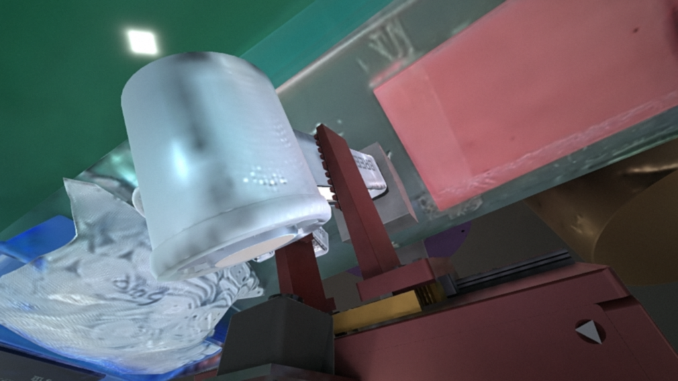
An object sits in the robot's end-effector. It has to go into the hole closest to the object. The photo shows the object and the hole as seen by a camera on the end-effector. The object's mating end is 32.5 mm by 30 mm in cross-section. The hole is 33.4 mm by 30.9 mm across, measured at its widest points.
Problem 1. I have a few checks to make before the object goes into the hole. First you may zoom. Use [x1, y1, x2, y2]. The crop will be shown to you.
[210, 50, 440, 280]
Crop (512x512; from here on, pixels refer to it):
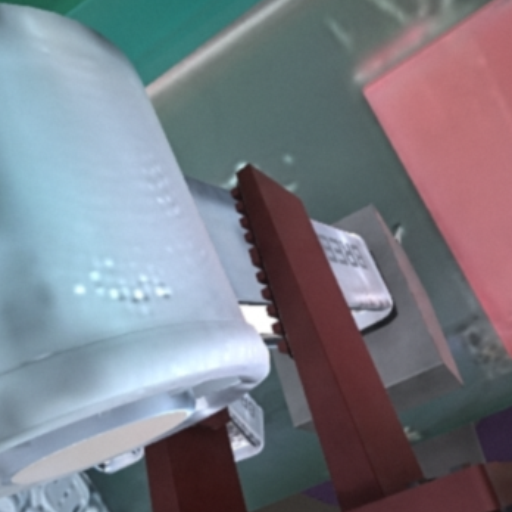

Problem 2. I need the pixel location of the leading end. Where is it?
(342, 289)

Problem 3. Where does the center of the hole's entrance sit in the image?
(347, 297)

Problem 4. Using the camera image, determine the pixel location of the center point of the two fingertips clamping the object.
(210, 233)

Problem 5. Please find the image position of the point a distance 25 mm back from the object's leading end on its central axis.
(311, 285)

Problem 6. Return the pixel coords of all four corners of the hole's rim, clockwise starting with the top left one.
(299, 279), (369, 243), (401, 318), (325, 353)

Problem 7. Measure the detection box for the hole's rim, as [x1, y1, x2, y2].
[299, 243, 401, 353]

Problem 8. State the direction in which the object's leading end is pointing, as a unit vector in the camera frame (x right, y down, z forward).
[0.48, 0.01, 0.88]

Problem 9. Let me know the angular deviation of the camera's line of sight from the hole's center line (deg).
28

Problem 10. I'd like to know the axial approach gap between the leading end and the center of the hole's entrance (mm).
11.4

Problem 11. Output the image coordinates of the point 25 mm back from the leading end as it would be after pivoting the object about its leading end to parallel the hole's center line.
(315, 262)

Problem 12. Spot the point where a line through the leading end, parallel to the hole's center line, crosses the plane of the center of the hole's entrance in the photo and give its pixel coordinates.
(352, 299)

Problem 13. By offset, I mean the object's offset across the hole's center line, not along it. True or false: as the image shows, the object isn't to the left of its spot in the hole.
True

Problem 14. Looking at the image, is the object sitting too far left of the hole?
No

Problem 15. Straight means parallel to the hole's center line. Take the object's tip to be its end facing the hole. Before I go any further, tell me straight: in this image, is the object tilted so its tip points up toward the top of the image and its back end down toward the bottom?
Yes

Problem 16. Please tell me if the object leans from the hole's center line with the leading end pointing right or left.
right

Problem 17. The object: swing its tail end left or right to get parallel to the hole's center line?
right

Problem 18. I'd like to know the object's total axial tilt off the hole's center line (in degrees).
17
